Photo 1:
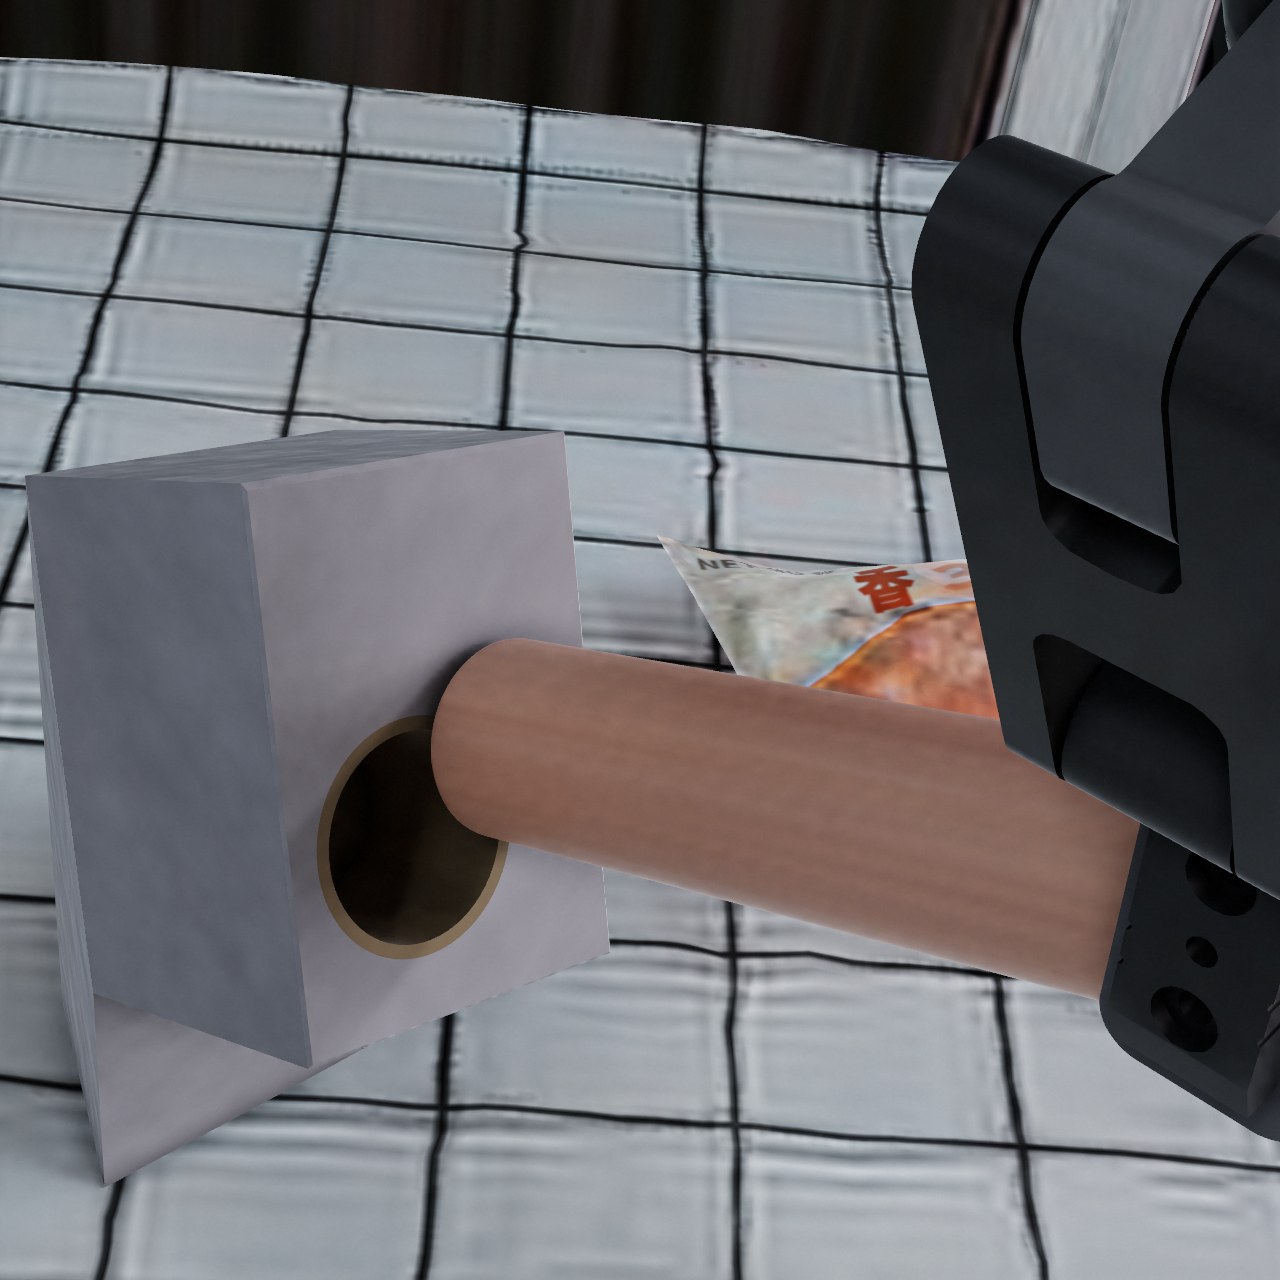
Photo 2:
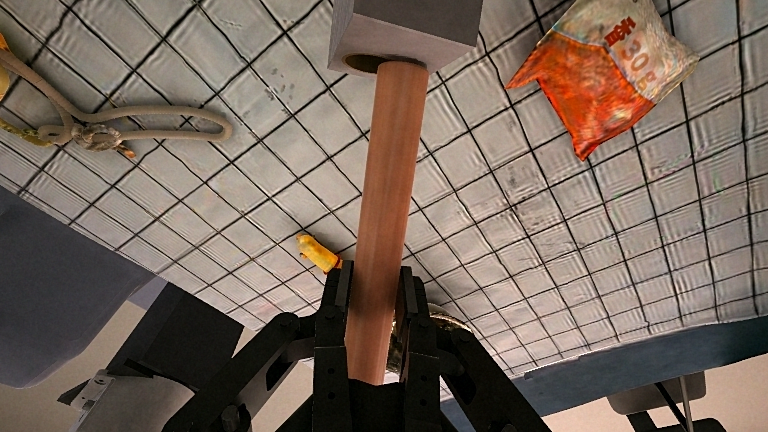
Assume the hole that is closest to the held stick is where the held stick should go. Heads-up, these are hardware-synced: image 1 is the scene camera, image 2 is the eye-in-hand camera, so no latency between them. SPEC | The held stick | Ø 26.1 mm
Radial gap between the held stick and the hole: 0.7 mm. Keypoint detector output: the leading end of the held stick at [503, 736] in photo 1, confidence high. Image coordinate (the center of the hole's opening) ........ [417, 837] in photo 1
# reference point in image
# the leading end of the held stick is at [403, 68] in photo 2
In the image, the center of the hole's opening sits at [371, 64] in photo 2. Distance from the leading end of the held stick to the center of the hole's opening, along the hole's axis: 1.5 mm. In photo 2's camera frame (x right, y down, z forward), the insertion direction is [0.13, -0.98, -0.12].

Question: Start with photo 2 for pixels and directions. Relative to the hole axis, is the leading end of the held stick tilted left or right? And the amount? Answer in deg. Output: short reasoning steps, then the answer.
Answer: Leading end at [403, 68]
50 mm back along its center line: [390, 168]
If it were straight, that would be at [391, 168]
The difference has a component of 0.5 px left
At about 1.9 px/mm, that's 0.5 / 1.9 = 0.3 mm
Its rear end leans asin(0.3 / 50) = 0° that way
Answer: 0°
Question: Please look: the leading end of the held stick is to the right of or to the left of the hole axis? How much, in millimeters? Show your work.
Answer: Leading end at [403, 68], hole at [371, 64]
Gap along the axis ≈ 1.5 mm
Pushed straight in, it lands at [404, 65]
Its miss has a component of 32.7 px right
Scale that way ≈ 1.96 px/mm
Offset = 32.7 / 1.96 = 16.7 mm
Answer: Right, 16.7 mm
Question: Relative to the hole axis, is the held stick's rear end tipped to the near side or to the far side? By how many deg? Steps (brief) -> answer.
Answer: If it were straight, the held stick would be seen about 72° from end-on
It's seen about 75° from end-on
Its rear end leans 75 - 72 = 3° to the far side, so its leading end points to the near side
Answer: Far side, 3°
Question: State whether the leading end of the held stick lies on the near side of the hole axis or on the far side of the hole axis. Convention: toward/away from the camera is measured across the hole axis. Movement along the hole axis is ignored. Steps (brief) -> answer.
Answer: Photo 2: leading end at [403, 68], hole at [371, 64]
Photo 1: leading end at [503, 736], hole at [417, 837]
Let g be the gap along the axis, d the offset away from photo 2's camera, and s the offset to the right in photo 2
s ≈ 16.7 mm
In photo 2 it looks -0.6 mm out along the axis: 0.95 g + 0.3 d - 0.01 s = -0.6
In photo 1 it looks -15.1 mm across the axis (down is positive): 0.78 d - 0.63 s = -15.1
Solving: g = 1.4 mm, d = -5.9 mm
Answer: Near side
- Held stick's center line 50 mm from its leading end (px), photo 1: [792, 799]
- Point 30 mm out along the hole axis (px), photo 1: [576, 871]
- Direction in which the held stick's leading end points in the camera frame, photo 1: [-0.70, -0.11, 0.70]
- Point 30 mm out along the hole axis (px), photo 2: [364, 123]
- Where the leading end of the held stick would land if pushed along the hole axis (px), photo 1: [495, 735]
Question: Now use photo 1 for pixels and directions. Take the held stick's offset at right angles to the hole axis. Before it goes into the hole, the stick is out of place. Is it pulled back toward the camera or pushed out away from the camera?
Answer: Pushed out
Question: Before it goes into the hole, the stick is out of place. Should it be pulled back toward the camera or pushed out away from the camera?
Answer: Pulled back
